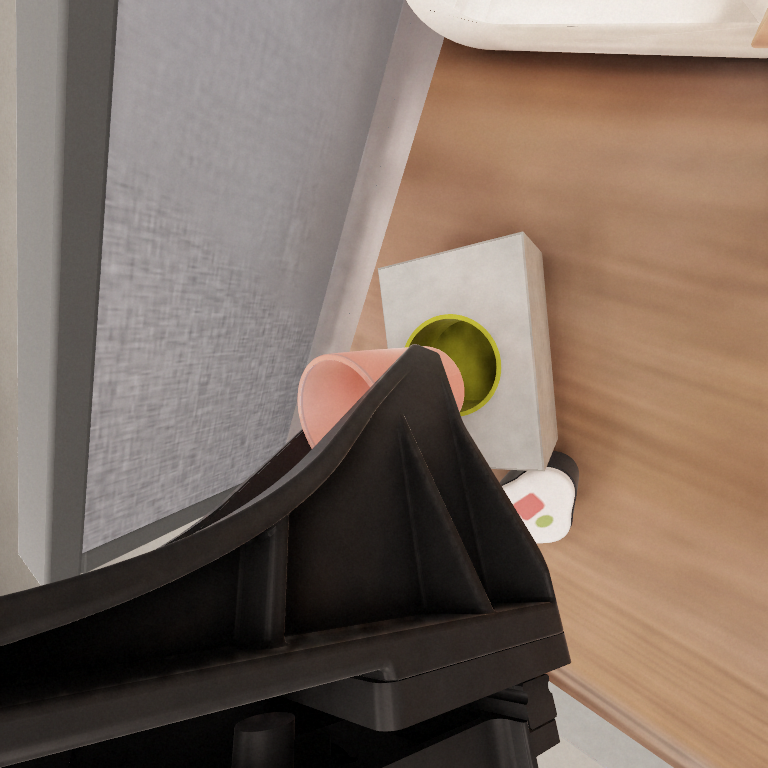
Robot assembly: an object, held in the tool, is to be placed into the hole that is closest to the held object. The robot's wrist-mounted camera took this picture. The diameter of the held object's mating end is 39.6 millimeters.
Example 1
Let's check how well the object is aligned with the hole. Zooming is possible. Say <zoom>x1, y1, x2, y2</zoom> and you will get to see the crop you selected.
<zoom>320, 250, 520, 450</zoom>
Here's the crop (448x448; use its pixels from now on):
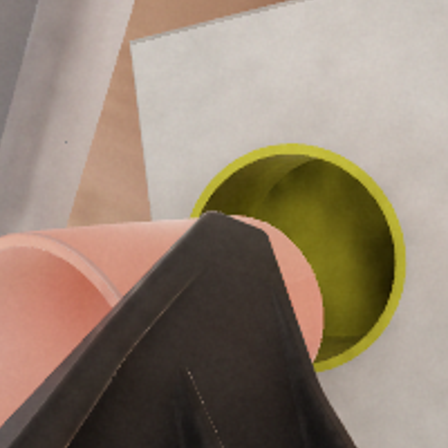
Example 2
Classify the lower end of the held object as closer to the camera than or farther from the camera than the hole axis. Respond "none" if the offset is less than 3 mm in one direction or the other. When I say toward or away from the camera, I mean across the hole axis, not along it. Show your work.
Leading end at (250, 303), hole at (286, 262)
Gap along the axis ≈ 6.7 mm
Pushed straight in, it lands at (263, 298)
Its miss has a component of 33.1 px farther from the camera
Scale that way ≈ 4.93 px/mm
Offset = 33.1 / 4.93 = 6.7 mm
=> farther
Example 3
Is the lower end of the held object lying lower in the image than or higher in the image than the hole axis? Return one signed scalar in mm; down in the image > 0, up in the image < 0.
5.2
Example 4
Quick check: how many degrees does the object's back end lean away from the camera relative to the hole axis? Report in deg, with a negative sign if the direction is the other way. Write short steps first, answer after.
If it were straight, the object would be seen about 24° from end-on
It's seen about 38° from end-on
Its back end leans 38 - 24 = 14° farther from the camera, so its leading end points closer to the camera
=> 14
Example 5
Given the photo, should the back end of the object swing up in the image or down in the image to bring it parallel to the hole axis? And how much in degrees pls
2° up
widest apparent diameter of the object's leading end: 176 px
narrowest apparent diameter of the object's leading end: 139 px
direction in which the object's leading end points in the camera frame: [0.66, -0.23, 0.72]
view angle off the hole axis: 21°
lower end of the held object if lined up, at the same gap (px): (273, 265)
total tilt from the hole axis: 14°
